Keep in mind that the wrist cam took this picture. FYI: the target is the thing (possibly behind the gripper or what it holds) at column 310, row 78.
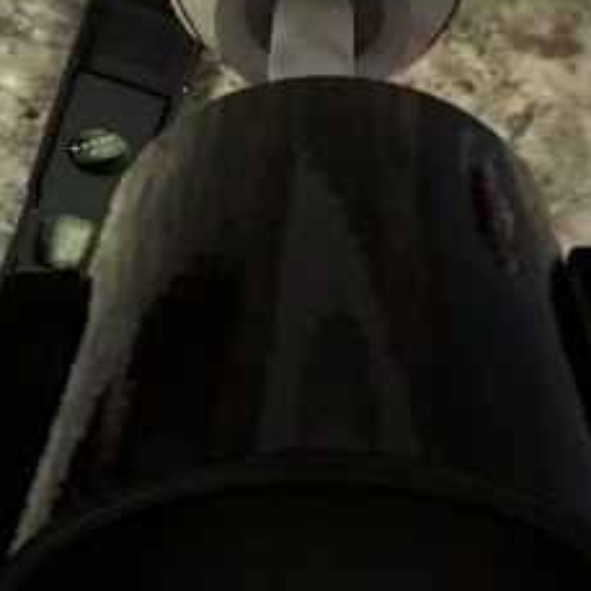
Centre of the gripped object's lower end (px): (329, 271)
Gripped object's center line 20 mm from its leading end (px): (327, 407)
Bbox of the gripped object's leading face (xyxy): [104, 74, 556, 428]
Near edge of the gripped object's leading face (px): (337, 74)
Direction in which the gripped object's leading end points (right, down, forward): [0.01, -0.48, 0.87]
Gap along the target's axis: 31.7 mm
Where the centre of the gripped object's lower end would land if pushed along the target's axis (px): (331, 106)
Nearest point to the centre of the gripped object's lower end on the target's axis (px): (303, 240)
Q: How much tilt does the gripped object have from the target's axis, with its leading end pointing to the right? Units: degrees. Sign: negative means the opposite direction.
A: 0
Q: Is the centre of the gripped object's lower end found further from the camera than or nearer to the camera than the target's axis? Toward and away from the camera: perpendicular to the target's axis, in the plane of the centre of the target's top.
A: Further
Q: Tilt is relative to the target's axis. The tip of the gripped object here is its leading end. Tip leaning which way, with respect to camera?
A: Away from the camera.
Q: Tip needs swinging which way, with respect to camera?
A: Toward the camera.
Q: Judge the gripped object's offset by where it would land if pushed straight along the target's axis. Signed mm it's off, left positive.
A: -3.1 mm
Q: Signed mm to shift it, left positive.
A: 3.1 mm
